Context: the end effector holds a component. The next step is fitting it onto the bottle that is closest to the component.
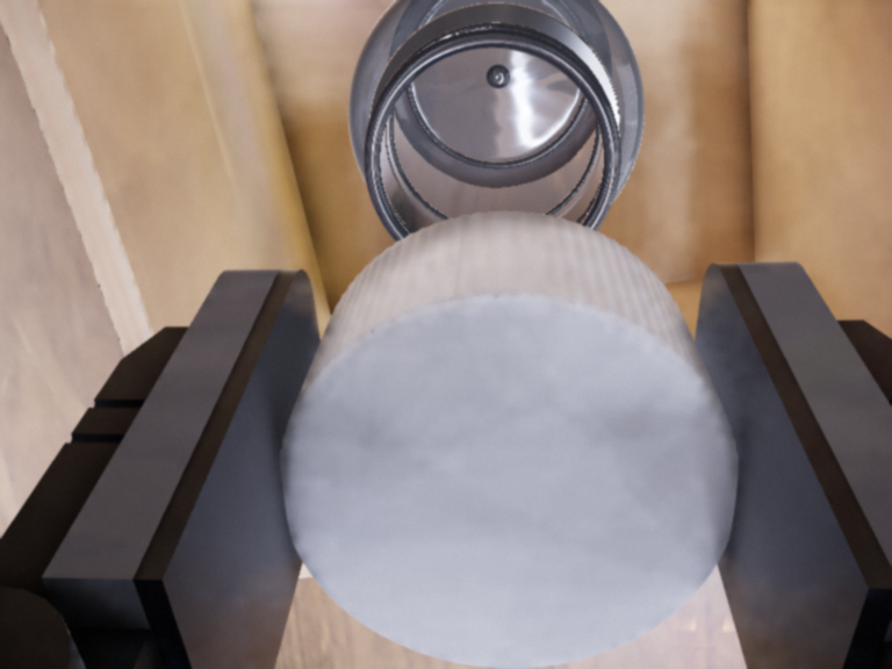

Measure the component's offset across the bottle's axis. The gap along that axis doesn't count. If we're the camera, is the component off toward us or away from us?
away from us
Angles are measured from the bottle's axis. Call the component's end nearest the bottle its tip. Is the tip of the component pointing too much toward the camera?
Yes
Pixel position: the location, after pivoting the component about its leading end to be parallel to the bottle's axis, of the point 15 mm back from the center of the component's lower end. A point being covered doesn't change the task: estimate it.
(503, 476)
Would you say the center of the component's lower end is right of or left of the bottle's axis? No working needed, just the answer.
Right
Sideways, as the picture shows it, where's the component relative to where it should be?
Too far right
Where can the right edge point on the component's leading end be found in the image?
(693, 396)
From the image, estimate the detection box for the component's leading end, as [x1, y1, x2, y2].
[319, 210, 694, 535]
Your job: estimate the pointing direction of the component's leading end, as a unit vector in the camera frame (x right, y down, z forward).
[0.06, -0.45, 0.89]
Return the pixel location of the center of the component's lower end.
(504, 389)
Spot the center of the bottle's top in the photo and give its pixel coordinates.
(490, 167)
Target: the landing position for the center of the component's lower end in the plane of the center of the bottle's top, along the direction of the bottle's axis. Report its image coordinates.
(505, 272)
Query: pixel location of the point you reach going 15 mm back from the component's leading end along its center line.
(505, 480)
